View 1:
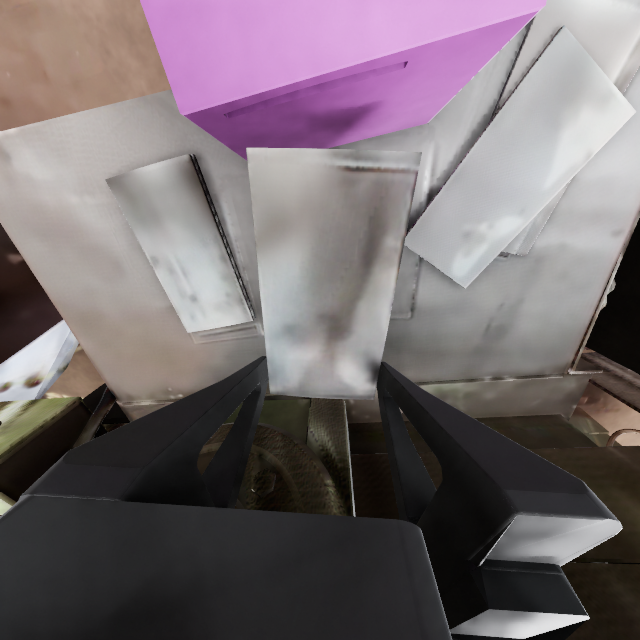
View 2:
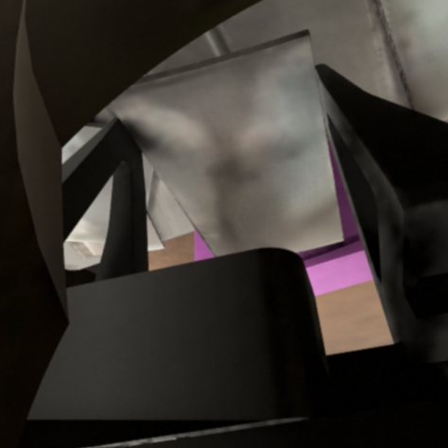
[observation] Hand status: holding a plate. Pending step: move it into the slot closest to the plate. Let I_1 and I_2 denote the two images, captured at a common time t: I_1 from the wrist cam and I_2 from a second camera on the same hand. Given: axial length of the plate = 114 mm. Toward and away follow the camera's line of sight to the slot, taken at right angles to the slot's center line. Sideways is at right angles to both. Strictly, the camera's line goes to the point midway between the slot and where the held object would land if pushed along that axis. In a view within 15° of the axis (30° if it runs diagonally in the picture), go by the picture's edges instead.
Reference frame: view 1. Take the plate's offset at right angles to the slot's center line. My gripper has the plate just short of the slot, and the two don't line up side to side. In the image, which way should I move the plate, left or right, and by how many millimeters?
Left, 4.4 mm
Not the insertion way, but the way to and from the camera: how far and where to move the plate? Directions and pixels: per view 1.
3.7 mm farther from the camera
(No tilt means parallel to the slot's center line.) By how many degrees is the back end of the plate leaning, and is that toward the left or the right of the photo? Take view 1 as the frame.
13°, toward the left.
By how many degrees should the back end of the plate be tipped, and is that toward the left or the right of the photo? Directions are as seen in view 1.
13°, toward the right.
